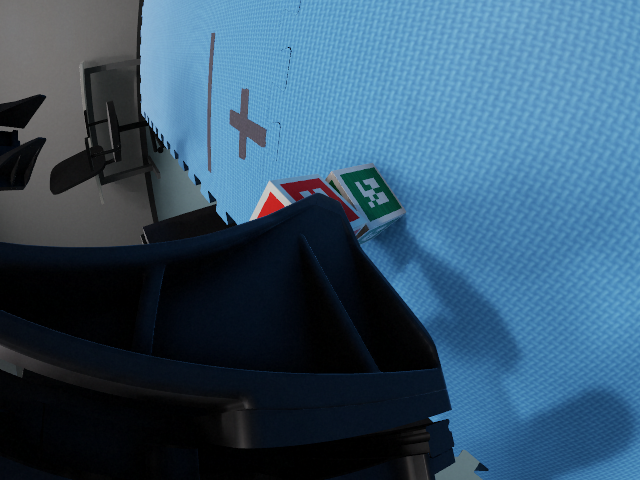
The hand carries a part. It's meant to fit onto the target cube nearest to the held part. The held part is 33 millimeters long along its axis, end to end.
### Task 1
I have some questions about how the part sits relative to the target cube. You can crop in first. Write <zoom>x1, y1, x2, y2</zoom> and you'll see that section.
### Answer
<zoom>260, 140, 420, 300</zoom>
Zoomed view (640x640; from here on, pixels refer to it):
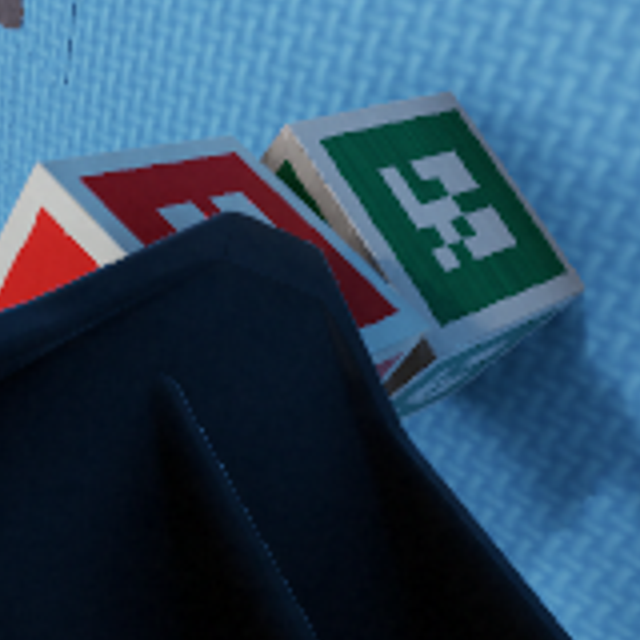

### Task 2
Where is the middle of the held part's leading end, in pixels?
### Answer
[257, 326]

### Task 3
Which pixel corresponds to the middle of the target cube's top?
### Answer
[291, 308]

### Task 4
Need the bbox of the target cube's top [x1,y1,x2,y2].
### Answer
[172, 121, 439, 475]

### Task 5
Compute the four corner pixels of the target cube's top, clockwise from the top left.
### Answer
[285, 121], [439, 358], [295, 475], [172, 269]

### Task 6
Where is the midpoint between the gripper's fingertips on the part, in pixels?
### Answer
[169, 340]

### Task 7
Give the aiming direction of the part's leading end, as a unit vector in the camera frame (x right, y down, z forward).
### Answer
[0.56, -0.26, 0.78]

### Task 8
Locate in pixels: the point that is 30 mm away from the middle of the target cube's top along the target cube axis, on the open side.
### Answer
[91, 381]

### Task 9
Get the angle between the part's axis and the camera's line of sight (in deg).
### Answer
36

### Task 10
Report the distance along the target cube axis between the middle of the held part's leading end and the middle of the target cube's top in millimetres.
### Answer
6 mm

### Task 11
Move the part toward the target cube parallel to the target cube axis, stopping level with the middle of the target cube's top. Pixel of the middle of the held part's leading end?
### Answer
[294, 312]

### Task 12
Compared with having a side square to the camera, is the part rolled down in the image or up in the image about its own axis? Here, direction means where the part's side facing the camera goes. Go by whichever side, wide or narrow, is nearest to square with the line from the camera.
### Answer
up

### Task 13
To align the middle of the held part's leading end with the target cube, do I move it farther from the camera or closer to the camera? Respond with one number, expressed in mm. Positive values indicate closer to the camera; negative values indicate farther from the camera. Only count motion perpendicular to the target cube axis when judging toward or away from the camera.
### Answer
0

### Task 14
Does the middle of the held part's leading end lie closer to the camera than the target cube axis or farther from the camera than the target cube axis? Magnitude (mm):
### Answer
0 mm

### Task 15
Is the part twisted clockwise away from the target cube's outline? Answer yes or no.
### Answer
No

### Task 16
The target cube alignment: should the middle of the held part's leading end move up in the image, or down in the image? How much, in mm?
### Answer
1 mm up

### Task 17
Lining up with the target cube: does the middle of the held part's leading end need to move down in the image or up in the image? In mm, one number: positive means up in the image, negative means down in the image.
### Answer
1

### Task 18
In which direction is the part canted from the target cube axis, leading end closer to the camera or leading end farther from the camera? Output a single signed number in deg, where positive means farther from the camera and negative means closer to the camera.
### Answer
15

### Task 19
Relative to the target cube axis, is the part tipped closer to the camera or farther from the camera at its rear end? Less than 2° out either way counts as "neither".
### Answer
closer
